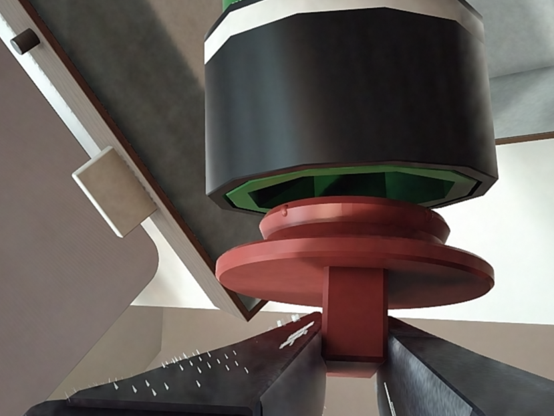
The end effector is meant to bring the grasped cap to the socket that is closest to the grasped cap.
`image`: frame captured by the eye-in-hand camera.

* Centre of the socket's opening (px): [350, 195]
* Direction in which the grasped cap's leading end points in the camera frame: [0.05, -0.94, 0.33]
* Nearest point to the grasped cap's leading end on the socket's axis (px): [351, 222]
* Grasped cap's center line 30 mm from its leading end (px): [351, 365]

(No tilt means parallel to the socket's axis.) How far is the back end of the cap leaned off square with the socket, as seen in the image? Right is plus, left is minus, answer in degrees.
-4°

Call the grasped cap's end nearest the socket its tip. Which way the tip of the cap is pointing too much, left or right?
It points too much to the right.
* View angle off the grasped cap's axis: 74 degrees

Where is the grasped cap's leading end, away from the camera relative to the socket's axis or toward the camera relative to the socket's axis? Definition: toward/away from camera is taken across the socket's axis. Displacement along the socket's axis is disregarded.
Away
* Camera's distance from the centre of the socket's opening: 15.6 cm
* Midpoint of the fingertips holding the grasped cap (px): [352, 328]
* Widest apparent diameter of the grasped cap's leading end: 187 px
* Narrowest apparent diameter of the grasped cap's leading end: 52 px
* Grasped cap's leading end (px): [353, 223]

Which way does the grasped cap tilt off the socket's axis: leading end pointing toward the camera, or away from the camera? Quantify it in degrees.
Away, 7 degrees
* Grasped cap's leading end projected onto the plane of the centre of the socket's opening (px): [352, 197]
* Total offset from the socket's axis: 2.5 mm
